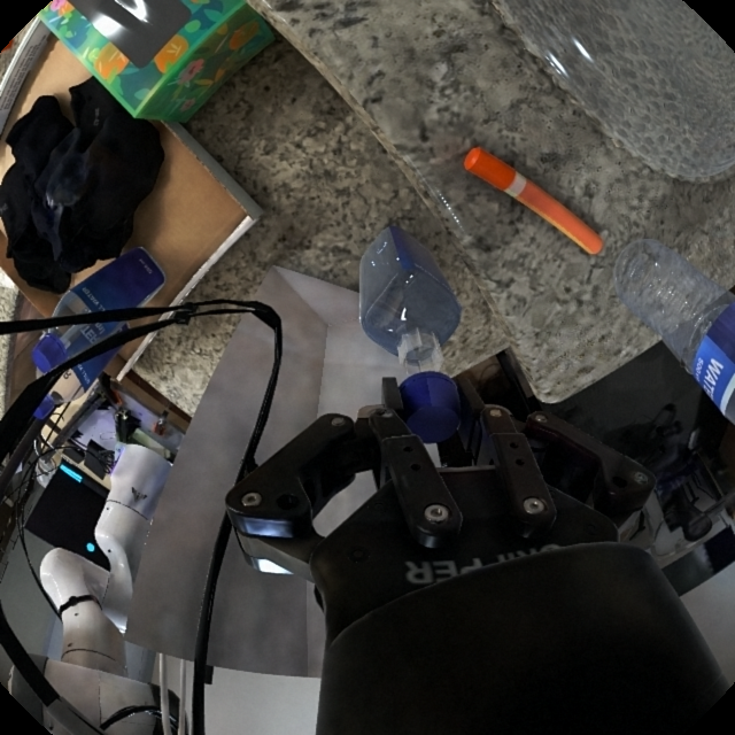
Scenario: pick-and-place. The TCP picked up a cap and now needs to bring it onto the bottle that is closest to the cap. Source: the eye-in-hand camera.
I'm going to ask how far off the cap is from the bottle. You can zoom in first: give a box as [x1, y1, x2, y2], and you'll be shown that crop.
[330, 290, 480, 440]
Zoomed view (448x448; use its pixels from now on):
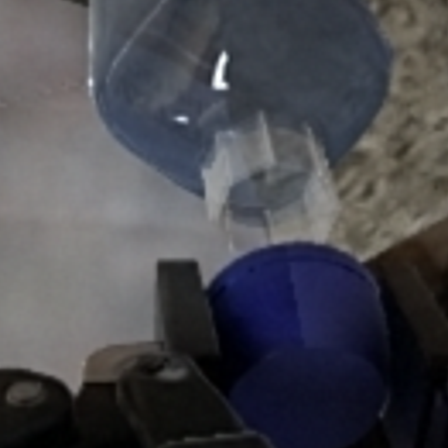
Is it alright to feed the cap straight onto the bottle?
Not yet. Swing the cap's rear end 3° away from the camera, pivoting on its leading end. Move the cap 0.14 cm right and 0.50 cm away from the camera. Then guide it straight on.
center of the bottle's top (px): (276, 214)
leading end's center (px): (288, 313)
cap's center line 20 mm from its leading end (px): (304, 399)
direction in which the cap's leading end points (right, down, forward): [0.01, -0.60, 0.80]
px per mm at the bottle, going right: 5.1
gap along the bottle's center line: 3.26 cm
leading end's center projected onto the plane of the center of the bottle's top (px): (264, 196)
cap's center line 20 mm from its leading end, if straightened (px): (305, 403)
